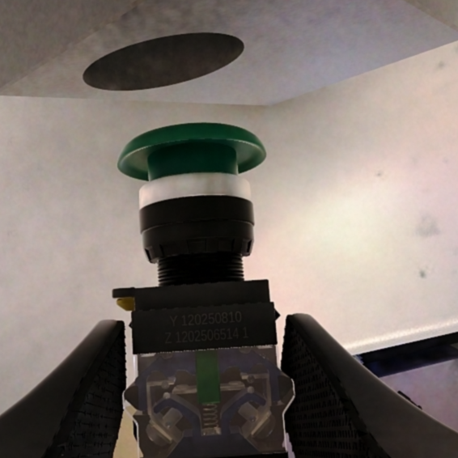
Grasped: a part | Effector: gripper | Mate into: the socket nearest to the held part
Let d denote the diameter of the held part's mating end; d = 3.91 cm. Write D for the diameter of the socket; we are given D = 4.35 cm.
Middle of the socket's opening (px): (164, 65)
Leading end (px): (192, 142)
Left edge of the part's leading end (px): (127, 147)
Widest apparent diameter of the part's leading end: 131 px
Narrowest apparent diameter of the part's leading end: 45 px
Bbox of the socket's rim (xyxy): [82, 32, 243, 90]
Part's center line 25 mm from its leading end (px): (198, 235)
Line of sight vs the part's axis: 71 degrees
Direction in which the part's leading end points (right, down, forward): [-0.07, -0.98, 0.16]
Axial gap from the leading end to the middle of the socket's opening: 21.8 mm
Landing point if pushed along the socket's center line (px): (174, 60)
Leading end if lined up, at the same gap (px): (182, 146)
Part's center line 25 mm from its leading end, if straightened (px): (212, 234)
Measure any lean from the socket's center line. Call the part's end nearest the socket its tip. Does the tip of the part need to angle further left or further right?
Further left
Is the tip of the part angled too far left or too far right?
Too far right
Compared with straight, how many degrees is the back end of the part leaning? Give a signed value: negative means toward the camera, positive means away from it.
-12°
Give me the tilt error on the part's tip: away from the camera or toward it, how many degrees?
Away from the camera, 12°
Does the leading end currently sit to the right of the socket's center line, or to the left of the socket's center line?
Right
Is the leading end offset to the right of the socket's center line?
Yes
